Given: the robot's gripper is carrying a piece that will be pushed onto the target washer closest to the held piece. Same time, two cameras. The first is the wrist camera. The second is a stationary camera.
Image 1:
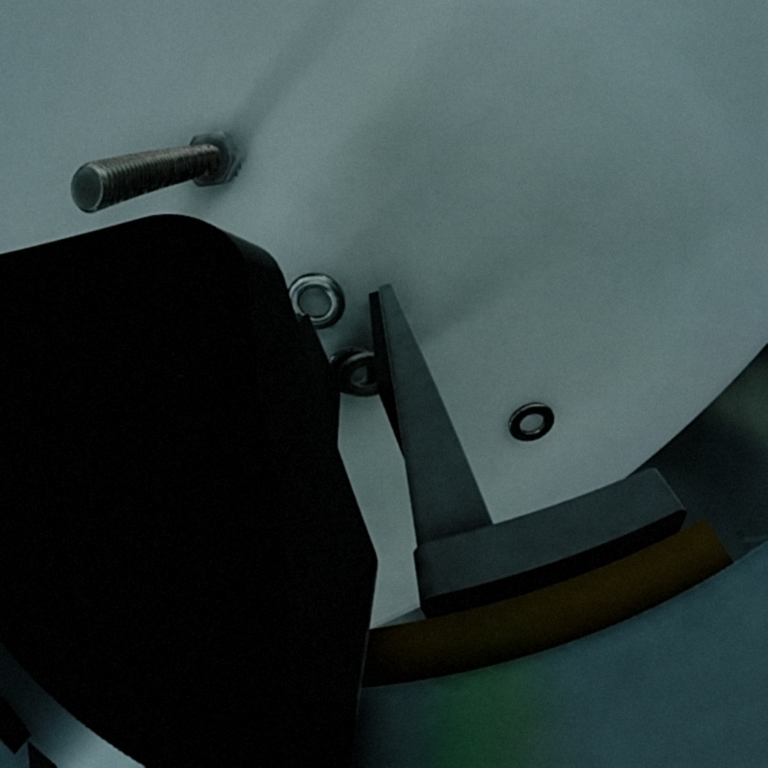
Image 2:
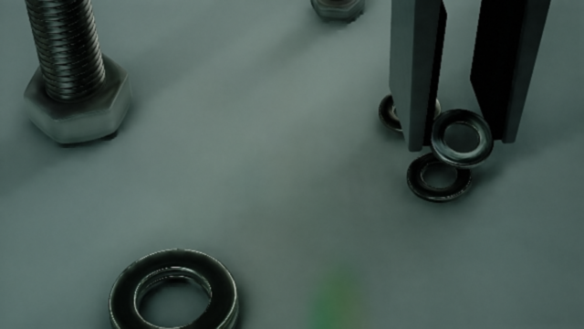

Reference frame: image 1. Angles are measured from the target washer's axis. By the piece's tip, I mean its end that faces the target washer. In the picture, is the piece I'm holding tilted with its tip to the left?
Yes
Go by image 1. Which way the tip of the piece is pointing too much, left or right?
It points too much to the left.
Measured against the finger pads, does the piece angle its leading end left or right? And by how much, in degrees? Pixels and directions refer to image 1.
Can't tell exactly from this view: probably between 25 degrees left and 14 degrees right. A closer look or another angle would help.
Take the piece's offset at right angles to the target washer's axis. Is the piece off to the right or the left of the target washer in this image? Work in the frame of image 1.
The right
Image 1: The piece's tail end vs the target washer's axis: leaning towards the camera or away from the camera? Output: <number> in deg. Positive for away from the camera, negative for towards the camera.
+12
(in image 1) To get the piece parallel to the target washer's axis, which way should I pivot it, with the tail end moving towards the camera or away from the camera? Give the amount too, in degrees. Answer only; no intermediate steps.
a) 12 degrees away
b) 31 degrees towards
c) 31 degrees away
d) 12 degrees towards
d
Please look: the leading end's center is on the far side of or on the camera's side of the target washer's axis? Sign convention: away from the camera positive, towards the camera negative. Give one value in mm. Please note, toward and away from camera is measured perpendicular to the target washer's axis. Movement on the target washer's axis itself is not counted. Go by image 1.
-6.6
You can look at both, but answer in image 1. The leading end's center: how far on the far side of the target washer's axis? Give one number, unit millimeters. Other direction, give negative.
-6.6
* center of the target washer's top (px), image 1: (352, 373)
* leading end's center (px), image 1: (366, 373)
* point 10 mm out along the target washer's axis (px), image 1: (349, 389)
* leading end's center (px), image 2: (460, 140)
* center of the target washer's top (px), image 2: (439, 174)
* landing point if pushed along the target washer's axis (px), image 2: (459, 161)
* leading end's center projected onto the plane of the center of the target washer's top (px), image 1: (368, 359)
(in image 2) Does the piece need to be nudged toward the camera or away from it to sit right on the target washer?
Toward it
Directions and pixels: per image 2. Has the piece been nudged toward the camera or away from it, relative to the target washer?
Away from it
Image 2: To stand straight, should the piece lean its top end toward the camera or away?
away
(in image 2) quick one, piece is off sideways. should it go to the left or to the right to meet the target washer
to the left
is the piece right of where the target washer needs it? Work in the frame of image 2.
yes
